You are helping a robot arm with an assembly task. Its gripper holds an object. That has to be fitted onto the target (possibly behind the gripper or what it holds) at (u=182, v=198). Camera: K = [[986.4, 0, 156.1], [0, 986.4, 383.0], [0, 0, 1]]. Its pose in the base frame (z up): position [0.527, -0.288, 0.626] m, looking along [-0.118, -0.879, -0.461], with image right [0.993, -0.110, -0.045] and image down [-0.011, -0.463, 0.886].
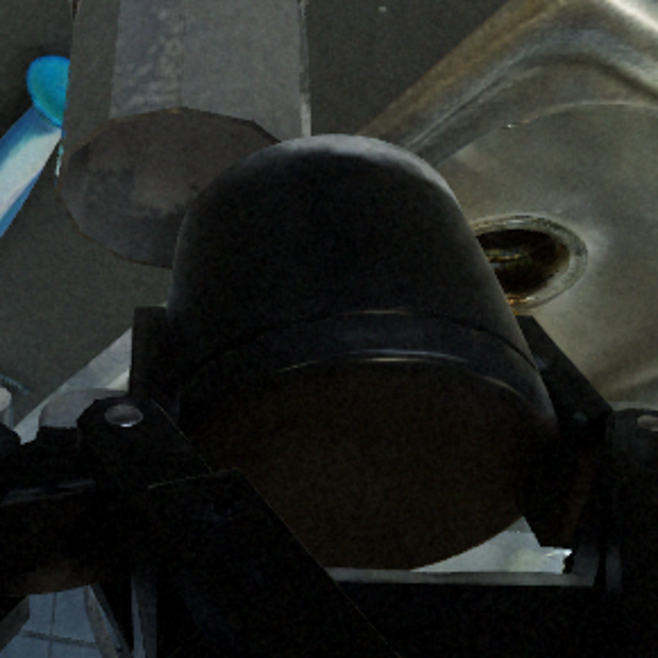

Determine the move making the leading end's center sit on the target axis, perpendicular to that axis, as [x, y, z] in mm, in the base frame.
[-24.9, -2.8, 0.0]
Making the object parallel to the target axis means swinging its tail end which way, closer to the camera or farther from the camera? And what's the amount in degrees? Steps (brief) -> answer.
If it were straight, the object would be seen about 55° from end-on
It's seen about 43° from end-on
Its tail end leans 55 - 43 = 12° closer to the camera, so its leading end points farther from the camera
Final answer: farther, 12 deg
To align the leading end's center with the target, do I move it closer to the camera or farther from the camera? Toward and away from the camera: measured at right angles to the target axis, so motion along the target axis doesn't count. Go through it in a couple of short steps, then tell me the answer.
Leading end at [316, 247], target at [182, 198]
Gap along the axis ≈ 14.2 mm
Pushed straight on, it lands at [313, 184]
Its miss has a component of 11.9 px closer to the camera
Scale that way ≈ 3.37 px/mm
Offset = 11.9 / 3.37 = 3.5 mm
Final answer: farther
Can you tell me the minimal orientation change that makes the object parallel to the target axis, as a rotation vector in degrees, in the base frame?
[12, -3, 0]
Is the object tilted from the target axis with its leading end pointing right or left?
left
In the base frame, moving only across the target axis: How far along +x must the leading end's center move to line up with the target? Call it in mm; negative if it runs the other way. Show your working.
Move right ≈ -24.8 mm, along [1.00, -0.03, 0.00]
Move farther from the camera ≈ 3.5 mm, along [-0.03, -1.00, 0.00]
x: -24.8 × 1.0 + 3.5 × -0.03 = -24.9 mm
Final answer: -24.9
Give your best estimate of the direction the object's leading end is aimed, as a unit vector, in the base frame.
[-0.05, -0.20, -0.98]
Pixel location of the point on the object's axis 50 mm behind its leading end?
[346, 479]
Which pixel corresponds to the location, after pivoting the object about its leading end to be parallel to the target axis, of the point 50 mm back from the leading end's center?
[325, 511]
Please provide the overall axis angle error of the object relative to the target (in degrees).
12 deg
